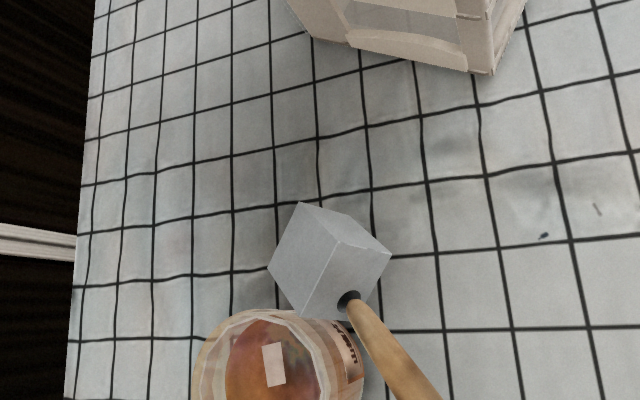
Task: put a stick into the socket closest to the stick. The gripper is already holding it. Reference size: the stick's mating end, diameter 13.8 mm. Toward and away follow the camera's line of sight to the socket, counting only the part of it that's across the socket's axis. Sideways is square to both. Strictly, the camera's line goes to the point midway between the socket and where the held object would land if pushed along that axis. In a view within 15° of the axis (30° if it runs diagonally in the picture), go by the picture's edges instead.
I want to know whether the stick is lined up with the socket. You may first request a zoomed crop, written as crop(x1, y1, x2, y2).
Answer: crop(320, 270, 430, 380)
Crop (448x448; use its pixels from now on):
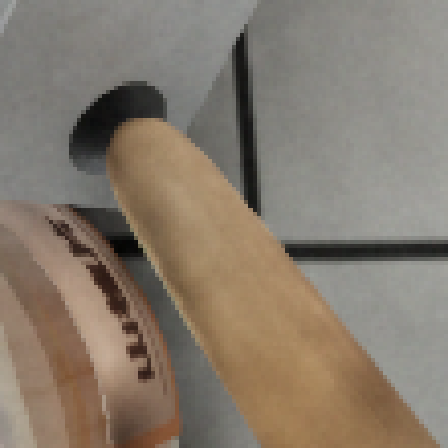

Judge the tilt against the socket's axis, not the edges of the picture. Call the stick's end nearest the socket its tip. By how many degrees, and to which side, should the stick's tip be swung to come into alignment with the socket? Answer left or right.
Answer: 3.4 degrees, left

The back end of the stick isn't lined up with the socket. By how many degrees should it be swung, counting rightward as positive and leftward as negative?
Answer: +3.4°

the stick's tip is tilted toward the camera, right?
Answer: no

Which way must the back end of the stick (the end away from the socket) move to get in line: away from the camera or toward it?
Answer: Away from the camera

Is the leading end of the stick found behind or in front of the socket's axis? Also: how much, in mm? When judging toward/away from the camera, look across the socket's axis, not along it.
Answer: in front, 0.6 mm
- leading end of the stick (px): [132, 139]
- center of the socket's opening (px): [118, 129]
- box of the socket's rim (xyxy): [69, 82, 166, 175]
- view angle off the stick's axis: 41.0°
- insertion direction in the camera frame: [-0.46, -0.43, 0.78]
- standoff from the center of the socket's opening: 3.3 mm
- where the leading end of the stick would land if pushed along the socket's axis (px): [119, 123]
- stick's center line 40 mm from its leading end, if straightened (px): [318, 360]
